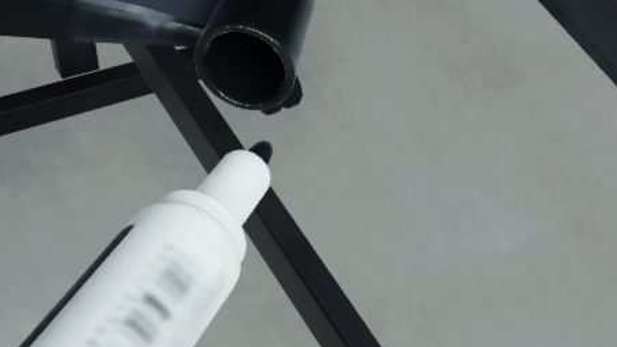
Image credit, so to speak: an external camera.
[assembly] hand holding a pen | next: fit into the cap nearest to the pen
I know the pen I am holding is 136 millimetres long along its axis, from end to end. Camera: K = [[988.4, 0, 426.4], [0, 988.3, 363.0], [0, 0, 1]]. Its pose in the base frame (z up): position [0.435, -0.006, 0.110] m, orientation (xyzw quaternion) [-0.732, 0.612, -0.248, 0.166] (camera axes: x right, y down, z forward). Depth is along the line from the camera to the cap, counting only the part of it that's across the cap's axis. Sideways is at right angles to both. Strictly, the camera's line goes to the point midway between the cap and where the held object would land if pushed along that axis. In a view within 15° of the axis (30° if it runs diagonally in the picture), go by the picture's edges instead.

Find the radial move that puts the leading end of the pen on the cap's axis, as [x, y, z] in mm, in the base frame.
[0.5, 4.7, 9.1]

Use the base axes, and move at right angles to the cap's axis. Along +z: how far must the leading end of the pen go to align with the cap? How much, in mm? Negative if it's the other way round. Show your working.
Move right ≈ -6.7 mm, along [-0.01, -0.97, -0.23]
Move farther from the camera ≈ -7.8 mm, along [-0.06, 0.23, -0.97]
z: -6.7 × -0.23 + -7.8 × -0.97 = 9.1 mm
Answer: 9.1

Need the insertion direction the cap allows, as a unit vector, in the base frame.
[1.00, 0.00, -0.06]

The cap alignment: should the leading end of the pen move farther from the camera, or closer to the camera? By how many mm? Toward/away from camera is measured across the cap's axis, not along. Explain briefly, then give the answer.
Leading end at (267, 145), cap at (243, 69)
Gap along the axis ≈ 4.1 mm
Pushed straight in, it lands at (273, 127)
Its miss has a component of 41.6 px farther from the camera
Scale that way ≈ 5.37 px/mm
Offset = 41.6 / 5.37 = 7.7 mm
Answer: 7.7 mm closer

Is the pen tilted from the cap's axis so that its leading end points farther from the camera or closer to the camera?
farther

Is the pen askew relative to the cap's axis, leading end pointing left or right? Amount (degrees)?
12 degrees right

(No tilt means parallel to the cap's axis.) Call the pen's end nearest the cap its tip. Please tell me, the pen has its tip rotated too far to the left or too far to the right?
Too far to the right.
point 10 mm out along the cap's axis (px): (226, 114)
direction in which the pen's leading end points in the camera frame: [0.27, -0.65, 0.71]
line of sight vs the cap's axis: 39 degrees
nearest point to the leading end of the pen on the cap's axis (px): (236, 87)
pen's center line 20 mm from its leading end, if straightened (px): (235, 241)
